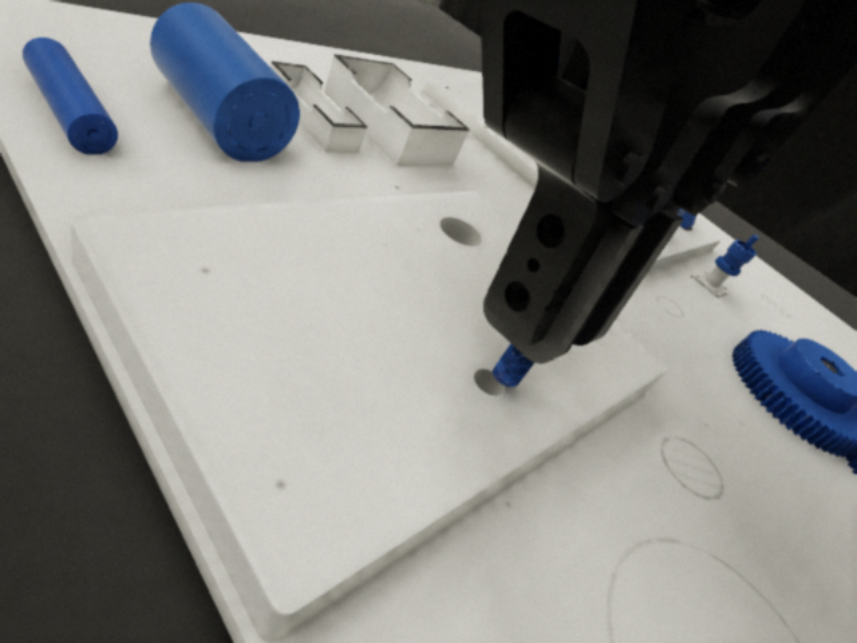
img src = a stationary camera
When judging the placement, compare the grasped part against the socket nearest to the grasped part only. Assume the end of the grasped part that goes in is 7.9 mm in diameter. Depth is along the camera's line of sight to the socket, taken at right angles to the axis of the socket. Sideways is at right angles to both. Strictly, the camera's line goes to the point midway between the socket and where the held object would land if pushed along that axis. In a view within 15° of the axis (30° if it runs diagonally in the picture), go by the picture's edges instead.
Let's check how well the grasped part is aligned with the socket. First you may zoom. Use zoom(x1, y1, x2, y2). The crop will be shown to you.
zoom(420, 320, 560, 460)
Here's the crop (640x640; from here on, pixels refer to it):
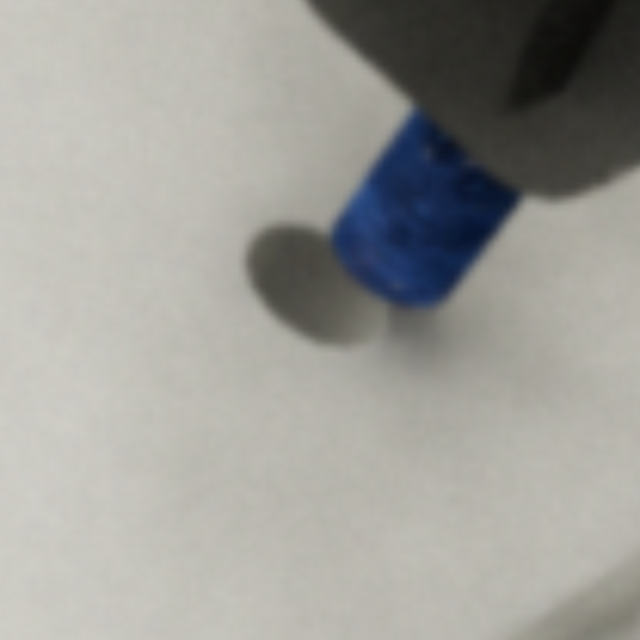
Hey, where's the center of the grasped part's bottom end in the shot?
(391, 258)
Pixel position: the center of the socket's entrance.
(318, 283)
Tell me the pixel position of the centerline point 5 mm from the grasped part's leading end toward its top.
(431, 203)
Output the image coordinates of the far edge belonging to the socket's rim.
(347, 245)
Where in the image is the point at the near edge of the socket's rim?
(288, 324)
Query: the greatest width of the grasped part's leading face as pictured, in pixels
136 px
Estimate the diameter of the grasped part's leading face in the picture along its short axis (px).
83 px
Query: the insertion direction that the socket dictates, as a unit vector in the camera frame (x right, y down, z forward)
[-0.38, 0.70, 0.61]
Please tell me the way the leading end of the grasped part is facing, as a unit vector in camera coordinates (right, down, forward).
[-0.37, 0.70, 0.61]
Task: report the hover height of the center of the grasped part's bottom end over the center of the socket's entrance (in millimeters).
2.6 mm
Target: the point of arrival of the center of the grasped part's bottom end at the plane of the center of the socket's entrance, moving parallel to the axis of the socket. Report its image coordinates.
(370, 287)
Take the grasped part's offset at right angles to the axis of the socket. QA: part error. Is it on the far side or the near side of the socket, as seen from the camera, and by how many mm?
Far side, 2.6 mm
